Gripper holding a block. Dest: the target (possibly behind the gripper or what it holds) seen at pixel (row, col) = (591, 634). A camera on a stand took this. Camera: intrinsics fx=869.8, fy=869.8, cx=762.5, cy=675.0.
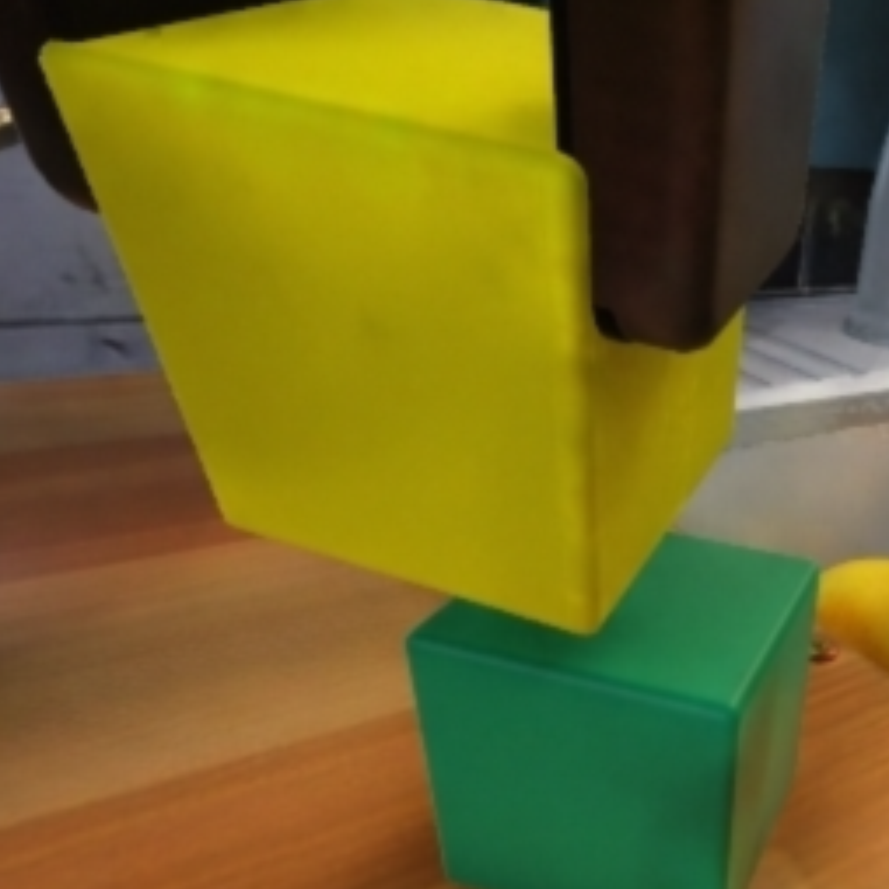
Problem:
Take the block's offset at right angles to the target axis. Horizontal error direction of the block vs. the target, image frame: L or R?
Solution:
L
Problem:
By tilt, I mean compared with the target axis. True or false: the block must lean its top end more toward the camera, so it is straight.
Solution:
False
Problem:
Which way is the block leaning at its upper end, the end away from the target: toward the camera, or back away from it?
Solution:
Toward the camera
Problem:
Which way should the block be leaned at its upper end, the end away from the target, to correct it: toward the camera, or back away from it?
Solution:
Back away from it
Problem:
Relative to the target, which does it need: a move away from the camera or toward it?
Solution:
away
